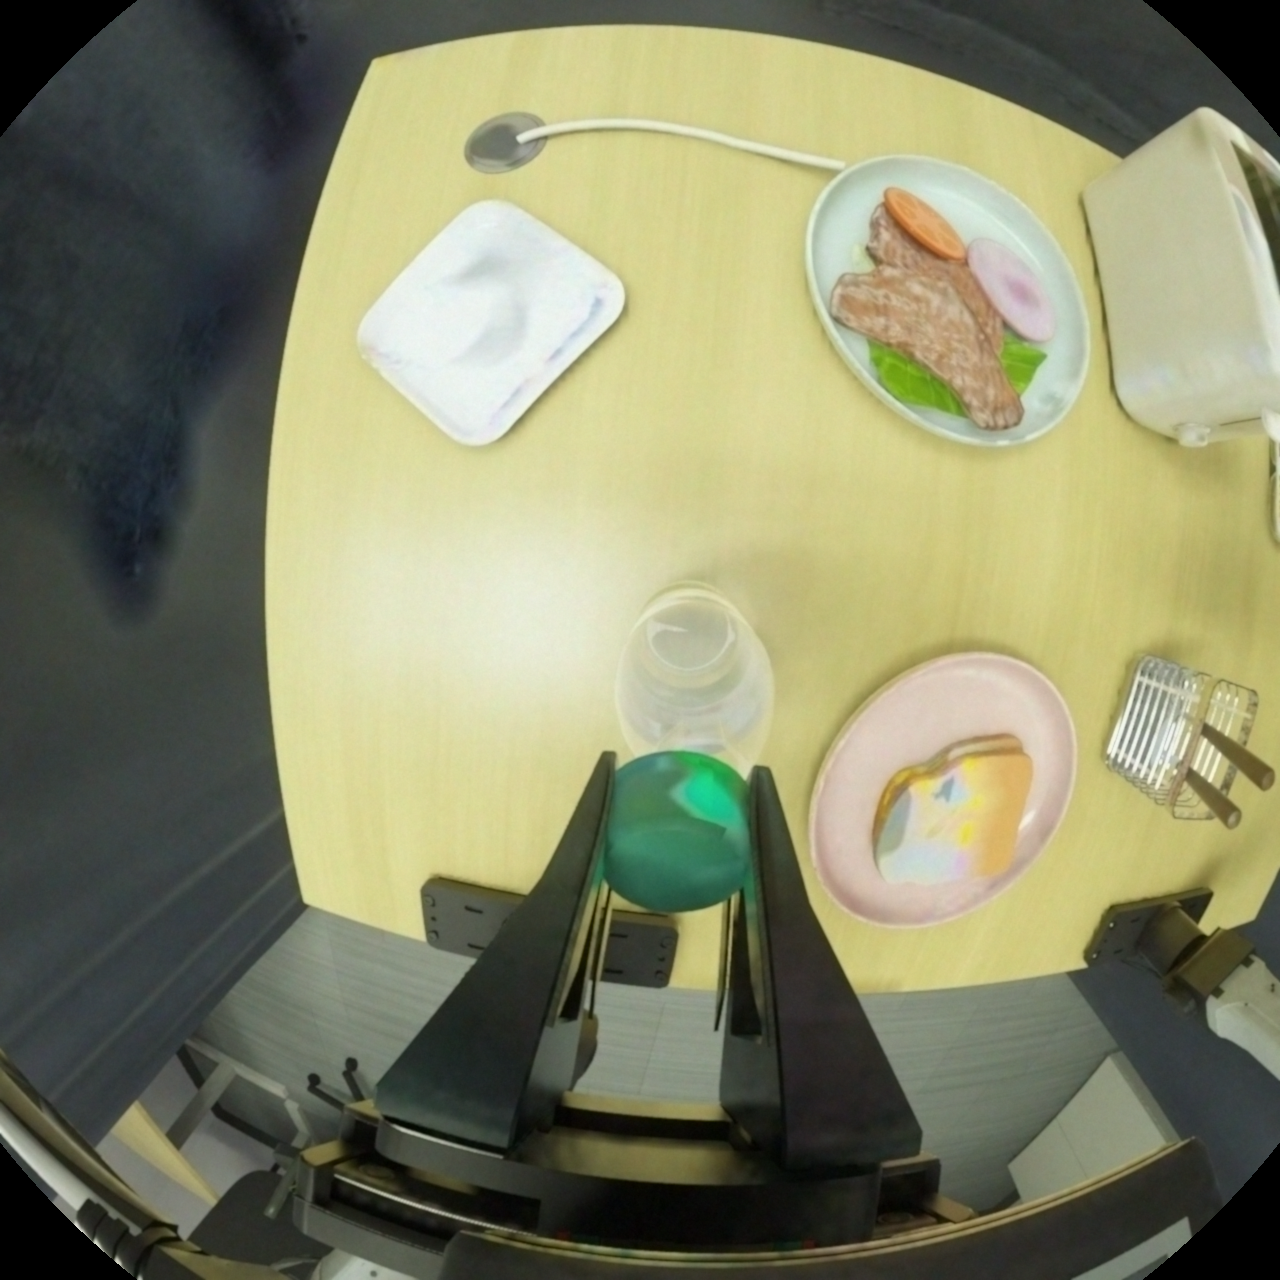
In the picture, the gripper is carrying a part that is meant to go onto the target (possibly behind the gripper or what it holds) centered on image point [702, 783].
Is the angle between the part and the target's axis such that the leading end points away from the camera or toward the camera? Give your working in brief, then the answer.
If it were straight, the part would be seen about 28° from end-on
It's seen about 47° from end-on
Its back end leans 47 - 28 = 19° away from the camera, so its leading end points toward the camera
=> Toward
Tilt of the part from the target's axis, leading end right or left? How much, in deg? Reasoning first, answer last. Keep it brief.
Leading end at [677, 806]
10 mm back along its center line: [675, 841]
If it were straight, that would be at [676, 829]
The difference has a component of 2.0 px left
At about 5.04 px/mm, that's 2.0 / 5.04 = 0.4 mm
Its back end leans asin(0.4 / 10) = 2° that way, so its leading end points right
=> Right, 2°
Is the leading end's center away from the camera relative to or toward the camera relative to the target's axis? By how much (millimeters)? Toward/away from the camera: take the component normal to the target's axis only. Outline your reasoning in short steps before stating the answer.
Leading end at [677, 806], target at [702, 783]
Gap along the axis ≈ 17.1 mm
Pushed straight on, it lands at [677, 773]
Its miss has a component of 11.2 px toward the camera
Scale that way ≈ 3.71 px/mm
Offset = 11.2 / 3.71 = 3.0 mm
=> Toward, 3.0 mm
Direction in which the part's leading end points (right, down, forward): [0.08, -0.49, 0.87]
